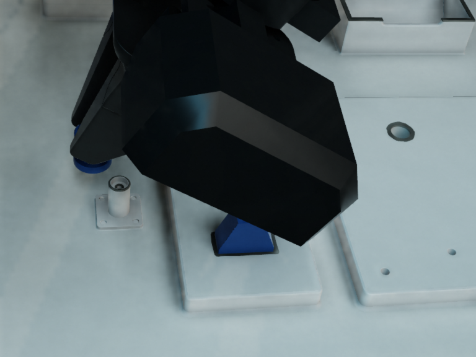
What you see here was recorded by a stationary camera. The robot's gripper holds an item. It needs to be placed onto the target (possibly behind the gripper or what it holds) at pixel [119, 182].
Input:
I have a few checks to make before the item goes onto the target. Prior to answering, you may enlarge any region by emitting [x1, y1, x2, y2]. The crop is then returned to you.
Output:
[50, 110, 180, 240]
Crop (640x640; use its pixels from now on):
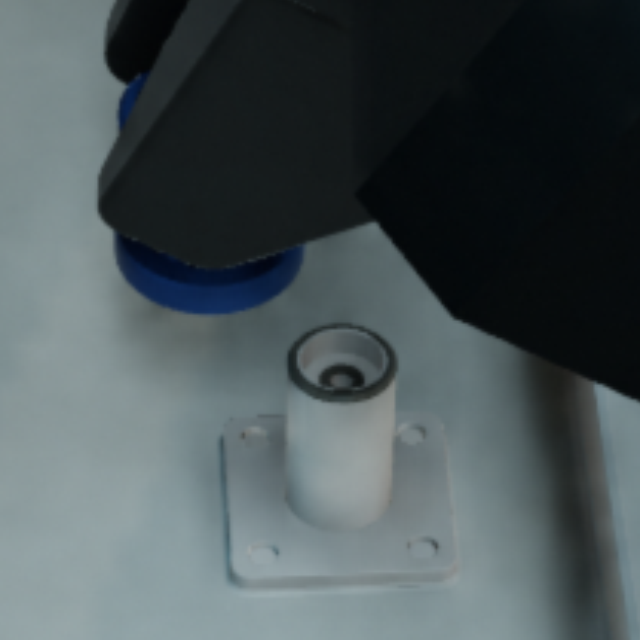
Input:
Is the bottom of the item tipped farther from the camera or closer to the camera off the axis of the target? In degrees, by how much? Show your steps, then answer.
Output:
If it were straight, the item would be seen about 46° from end-on
It's seen about 46° from end-on
Its rear end leans 46 - 46 = 0°
Answer: 0°
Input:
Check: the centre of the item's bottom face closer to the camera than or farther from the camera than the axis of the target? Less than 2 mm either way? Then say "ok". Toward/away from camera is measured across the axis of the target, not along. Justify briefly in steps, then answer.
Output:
Bottom at x=209, y=253, target at x=342, y=359
Gap along the axis ≈ 4.8 mm
Pushed straight on, it lands at x=209, y=297
Its miss has a component of 60.2 px farther from the camera
Scale that way ≈ 9.12 px/mm
Offset = 60.2 / 9.12 = 6.6 mm
Answer: Farther
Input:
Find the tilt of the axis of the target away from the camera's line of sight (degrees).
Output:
45°
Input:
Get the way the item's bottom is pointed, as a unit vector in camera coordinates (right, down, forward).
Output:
[-0.11, 0.71, 0.70]
